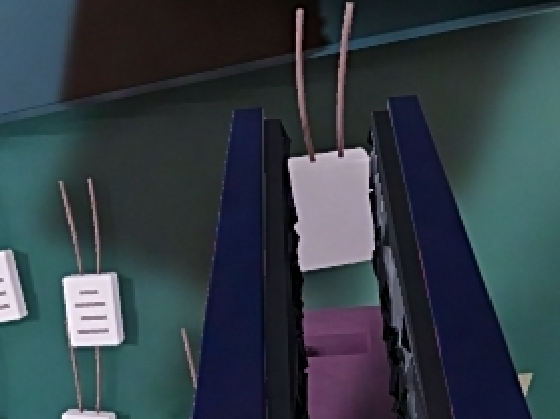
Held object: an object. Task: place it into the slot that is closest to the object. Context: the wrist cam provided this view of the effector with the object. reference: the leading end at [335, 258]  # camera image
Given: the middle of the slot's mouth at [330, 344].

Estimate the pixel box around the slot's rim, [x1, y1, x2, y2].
[291, 332, 370, 357]
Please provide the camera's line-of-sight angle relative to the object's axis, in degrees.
61 degrees
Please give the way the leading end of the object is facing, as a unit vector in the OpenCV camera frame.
[0.07, 0.93, 0.35]
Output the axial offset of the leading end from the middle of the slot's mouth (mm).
16.6 mm
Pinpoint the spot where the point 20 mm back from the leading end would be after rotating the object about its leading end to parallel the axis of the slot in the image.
[321, 117]
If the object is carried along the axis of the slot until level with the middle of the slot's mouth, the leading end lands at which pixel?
[344, 361]
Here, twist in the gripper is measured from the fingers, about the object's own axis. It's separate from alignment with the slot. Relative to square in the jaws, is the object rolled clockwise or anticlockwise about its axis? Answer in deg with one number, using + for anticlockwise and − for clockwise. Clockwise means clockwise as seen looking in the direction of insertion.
10
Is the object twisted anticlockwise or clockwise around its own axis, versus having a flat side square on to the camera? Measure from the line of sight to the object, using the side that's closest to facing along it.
Anticlockwise
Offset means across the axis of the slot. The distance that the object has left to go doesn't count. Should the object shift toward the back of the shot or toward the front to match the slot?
Toward the back
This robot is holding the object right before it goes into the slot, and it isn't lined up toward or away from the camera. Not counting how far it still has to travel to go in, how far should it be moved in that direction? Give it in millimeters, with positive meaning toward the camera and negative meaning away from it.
-4.7 mm
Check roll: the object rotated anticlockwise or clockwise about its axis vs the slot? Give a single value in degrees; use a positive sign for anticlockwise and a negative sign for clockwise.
13
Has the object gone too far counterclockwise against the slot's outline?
Yes
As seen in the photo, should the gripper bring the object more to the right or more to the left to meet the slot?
It should bring it more to the left.
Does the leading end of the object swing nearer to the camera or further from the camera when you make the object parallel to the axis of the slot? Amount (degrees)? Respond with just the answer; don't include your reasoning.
Nearer, 1 degree
